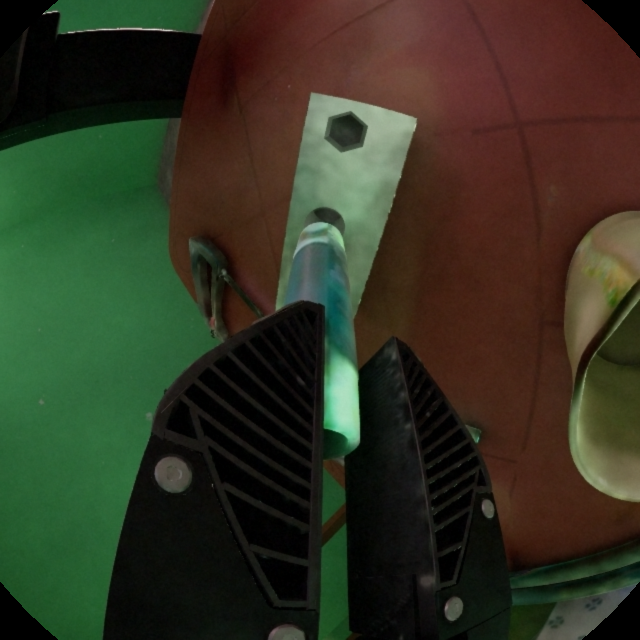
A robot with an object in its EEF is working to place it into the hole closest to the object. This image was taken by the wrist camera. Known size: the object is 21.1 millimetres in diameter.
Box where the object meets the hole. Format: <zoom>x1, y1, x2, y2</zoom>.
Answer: <zoom>250, 160, 410, 320</zoom>
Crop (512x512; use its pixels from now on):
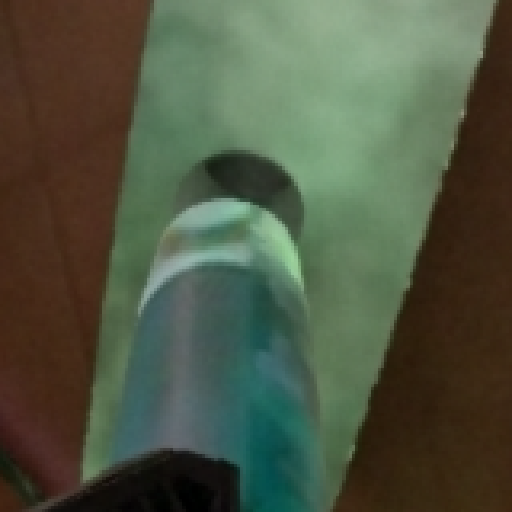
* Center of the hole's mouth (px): [238, 213]
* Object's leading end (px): [226, 263]
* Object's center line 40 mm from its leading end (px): [218, 426]
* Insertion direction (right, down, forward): [0.09, -0.63, 0.77]
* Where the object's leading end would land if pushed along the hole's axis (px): [241, 200]
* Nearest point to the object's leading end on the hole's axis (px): [223, 278]
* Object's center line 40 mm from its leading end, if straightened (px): [192, 417]
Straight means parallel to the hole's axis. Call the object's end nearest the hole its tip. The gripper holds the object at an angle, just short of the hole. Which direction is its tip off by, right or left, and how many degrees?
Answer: Left, 4 degrees
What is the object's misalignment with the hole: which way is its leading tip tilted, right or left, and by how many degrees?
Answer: Left, 4 degrees
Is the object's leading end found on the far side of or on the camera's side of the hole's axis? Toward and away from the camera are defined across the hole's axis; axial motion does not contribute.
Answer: Camera's side
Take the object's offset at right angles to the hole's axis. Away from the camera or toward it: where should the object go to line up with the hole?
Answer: Away from it
